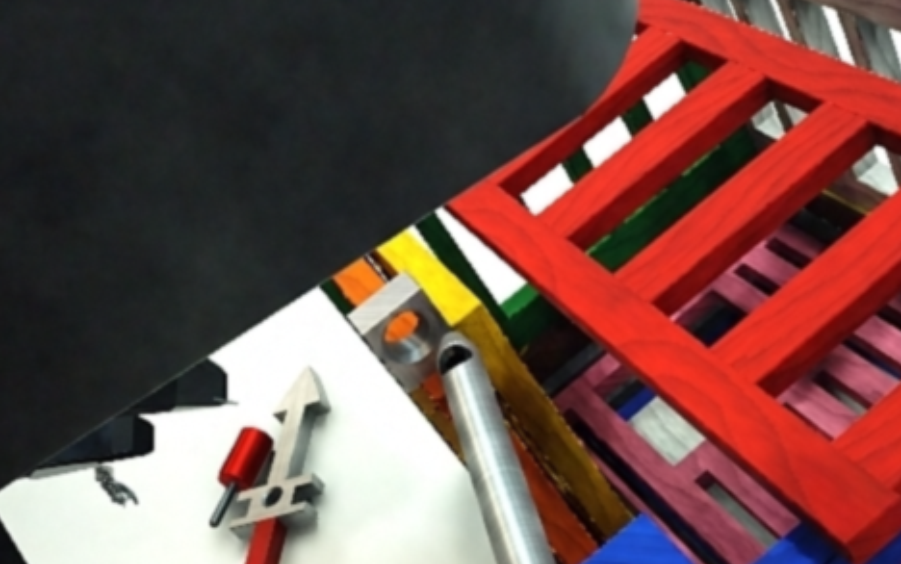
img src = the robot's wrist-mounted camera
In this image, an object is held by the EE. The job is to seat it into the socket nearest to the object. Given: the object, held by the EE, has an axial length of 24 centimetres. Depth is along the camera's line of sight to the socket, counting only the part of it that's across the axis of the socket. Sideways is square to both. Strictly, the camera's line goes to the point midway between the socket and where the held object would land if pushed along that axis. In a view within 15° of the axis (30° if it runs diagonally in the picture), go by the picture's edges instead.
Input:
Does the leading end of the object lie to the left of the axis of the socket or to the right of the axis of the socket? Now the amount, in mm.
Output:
right, 5.0 mm
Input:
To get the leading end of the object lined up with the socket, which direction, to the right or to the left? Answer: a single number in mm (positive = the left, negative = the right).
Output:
+5.0
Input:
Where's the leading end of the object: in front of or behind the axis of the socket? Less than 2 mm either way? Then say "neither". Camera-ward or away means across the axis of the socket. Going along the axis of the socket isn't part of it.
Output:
behind
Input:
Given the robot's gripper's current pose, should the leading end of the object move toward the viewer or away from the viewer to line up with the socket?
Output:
toward
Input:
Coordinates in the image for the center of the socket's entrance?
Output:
(410, 335)
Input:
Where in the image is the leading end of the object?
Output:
(452, 341)
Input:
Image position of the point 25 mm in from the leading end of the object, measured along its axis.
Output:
(479, 422)
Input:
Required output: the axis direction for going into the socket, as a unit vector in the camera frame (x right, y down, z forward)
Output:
[-0.46, -0.41, 0.79]
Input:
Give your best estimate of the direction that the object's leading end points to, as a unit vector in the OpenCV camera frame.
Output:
[-0.23, -0.50, 0.83]
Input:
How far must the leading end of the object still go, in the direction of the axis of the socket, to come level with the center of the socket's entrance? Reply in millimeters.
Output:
4.8 mm
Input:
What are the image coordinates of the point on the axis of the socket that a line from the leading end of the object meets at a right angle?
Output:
(420, 347)
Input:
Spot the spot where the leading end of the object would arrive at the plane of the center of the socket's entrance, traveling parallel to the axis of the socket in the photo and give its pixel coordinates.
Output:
(442, 330)
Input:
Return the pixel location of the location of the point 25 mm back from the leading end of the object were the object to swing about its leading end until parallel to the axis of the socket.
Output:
(514, 407)
